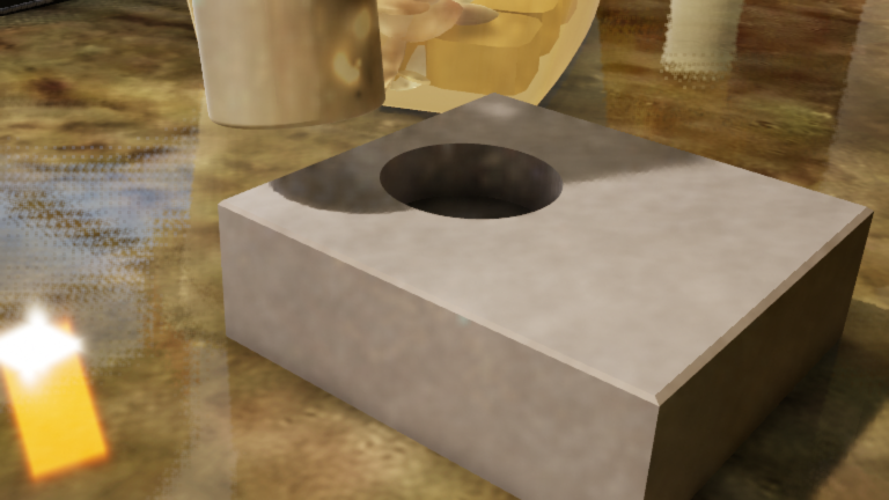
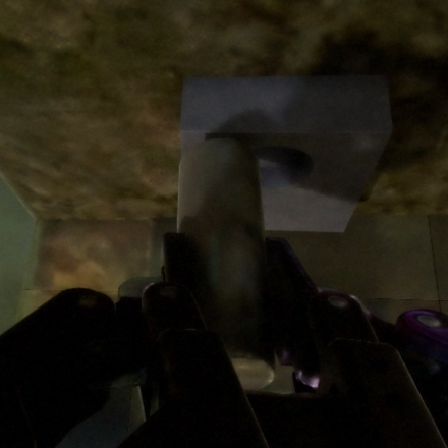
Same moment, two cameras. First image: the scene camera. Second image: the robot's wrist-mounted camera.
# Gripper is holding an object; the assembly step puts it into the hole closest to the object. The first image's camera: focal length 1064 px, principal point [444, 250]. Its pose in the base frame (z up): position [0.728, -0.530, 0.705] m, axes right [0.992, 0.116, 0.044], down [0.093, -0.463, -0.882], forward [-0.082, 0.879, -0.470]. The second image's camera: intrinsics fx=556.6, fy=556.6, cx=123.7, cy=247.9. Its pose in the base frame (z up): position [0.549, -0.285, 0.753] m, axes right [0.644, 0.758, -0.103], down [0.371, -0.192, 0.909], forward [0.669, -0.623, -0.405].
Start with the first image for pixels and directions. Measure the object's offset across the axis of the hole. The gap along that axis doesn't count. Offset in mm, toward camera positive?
2 mm

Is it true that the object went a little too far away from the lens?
No

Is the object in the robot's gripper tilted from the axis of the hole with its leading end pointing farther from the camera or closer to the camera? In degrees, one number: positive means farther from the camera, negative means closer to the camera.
-9

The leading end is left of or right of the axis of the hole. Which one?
Left

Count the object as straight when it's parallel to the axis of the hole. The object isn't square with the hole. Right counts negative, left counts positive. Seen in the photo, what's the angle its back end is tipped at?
6°
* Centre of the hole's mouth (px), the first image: [471, 178]
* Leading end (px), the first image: [298, 110]
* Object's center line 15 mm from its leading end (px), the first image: [287, 13]
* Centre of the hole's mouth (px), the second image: [272, 168]
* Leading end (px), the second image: [218, 166]
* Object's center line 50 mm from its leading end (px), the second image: [221, 288]
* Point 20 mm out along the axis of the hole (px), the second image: [272, 214]
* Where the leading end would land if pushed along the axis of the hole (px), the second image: [220, 137]
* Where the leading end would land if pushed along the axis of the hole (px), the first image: [300, 179]
